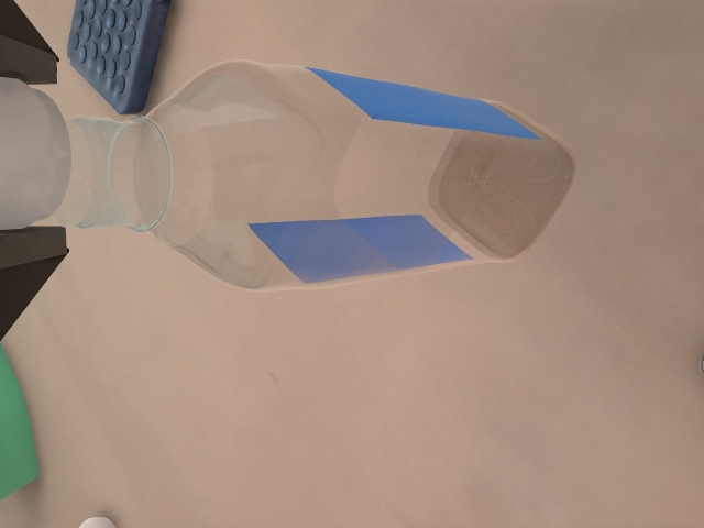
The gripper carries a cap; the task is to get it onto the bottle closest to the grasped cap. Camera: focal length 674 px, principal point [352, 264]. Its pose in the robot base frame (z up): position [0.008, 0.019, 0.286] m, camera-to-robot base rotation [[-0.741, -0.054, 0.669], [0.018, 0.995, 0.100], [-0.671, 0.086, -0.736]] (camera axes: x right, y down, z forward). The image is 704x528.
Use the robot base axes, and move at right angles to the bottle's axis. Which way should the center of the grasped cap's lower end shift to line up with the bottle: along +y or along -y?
+y

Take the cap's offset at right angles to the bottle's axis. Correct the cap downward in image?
Yes

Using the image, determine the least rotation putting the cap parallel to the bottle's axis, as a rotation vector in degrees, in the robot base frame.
[0, 8, 0]

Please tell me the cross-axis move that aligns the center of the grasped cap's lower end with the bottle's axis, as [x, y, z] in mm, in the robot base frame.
[0.3, 3.9, 0.0]

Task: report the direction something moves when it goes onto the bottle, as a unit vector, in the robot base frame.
[0.00, 0.00, -1.00]

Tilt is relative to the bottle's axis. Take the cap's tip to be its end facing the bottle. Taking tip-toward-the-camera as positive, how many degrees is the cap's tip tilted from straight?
-8 degrees

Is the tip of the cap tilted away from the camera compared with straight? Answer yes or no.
yes

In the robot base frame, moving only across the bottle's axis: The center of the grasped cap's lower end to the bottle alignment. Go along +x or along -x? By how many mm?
+x, 0.3 mm

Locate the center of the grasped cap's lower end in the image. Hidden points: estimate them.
[33, 155]

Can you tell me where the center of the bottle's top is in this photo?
[75, 173]

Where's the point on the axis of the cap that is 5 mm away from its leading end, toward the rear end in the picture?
[11, 154]

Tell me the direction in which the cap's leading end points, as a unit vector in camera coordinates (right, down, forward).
[0.57, -0.10, 0.82]

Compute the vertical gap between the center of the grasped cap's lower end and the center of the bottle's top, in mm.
9.4 mm

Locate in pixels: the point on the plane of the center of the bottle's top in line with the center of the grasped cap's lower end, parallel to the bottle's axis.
[75, 156]

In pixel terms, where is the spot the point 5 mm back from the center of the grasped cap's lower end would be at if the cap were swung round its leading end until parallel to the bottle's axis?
[10, 154]
